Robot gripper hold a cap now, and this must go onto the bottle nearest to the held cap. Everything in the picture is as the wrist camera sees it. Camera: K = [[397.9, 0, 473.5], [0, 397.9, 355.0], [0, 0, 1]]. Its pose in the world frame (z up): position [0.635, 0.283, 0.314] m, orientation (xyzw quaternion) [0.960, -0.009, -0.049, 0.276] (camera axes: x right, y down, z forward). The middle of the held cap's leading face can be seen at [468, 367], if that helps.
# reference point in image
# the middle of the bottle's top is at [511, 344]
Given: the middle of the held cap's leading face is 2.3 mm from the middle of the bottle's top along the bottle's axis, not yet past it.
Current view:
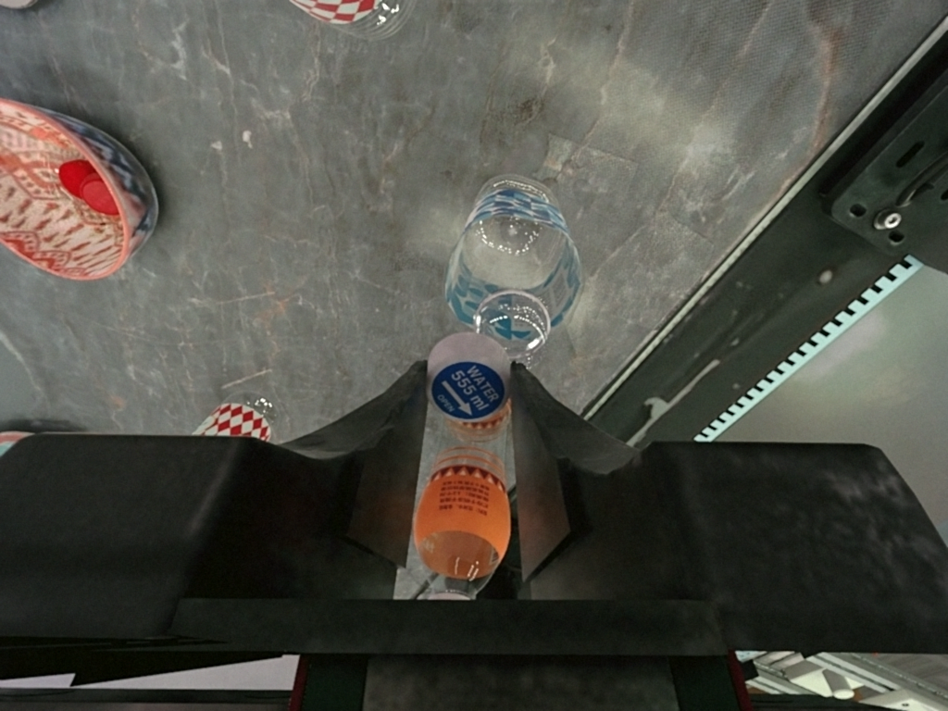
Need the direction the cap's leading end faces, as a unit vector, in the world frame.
[-0.08, 0.02, -1.00]

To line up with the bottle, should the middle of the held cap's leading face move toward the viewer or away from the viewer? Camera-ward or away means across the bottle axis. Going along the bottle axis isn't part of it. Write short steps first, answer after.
Leading end at [468, 367], bottle at [511, 344]
Gap along the axis ≈ 2.3 mm
Pushed straight on, it lands at [469, 363]
Its miss has a component of 23.4 px away from the viewer
Scale that way ≈ 2.3 px/mm
Offset = 23.4 / 2.3 = 10.2 mm
So: Toward

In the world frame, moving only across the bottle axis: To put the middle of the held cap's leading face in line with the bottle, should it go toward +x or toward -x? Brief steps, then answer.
Move to the right ≈ 14.5 mm, along [0.99, -0.11, 0.00]
Move away from the viewer ≈ -10.1 mm, along [-0.11, -0.99, 0.00]
x: 14.5 × 0.99 + -10.1 × -0.11 = 15.5 mm
So: +x

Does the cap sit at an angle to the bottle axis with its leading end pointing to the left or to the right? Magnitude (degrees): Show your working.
Leading end at [468, 367]
10 mm back along its center line: [468, 383]
If it were straight, that would be at [465, 383]
The difference has a component of 2.4 px to the right
At about 2.86 px/mm, that's 2.4 / 2.86 = 0.8 mm
Its tail end leans asin(0.8 / 10) = 5° that way, so its leading end points to the left
So: 5° left

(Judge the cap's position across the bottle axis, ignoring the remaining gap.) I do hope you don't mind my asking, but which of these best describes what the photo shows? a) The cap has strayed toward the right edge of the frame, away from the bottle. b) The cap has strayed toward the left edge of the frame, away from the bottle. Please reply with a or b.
b

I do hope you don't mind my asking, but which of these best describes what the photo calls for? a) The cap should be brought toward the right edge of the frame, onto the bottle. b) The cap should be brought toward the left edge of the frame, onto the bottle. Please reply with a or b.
a

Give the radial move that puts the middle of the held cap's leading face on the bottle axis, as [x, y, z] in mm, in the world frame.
[15.6, 8.5, 0.0]

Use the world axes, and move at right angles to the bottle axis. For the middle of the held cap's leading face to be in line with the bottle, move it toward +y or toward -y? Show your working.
Move to the right ≈ 14.5 mm, along [0.99, -0.11, 0.00]
Move away from the viewer ≈ -10.1 mm, along [-0.11, -0.99, 0.00]
y: 14.5 × -0.11 + -10.1 × -0.99 = 8.4 mm
So: +y
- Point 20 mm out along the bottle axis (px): [510, 376]
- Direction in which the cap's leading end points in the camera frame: [0.01, -0.54, 0.84]
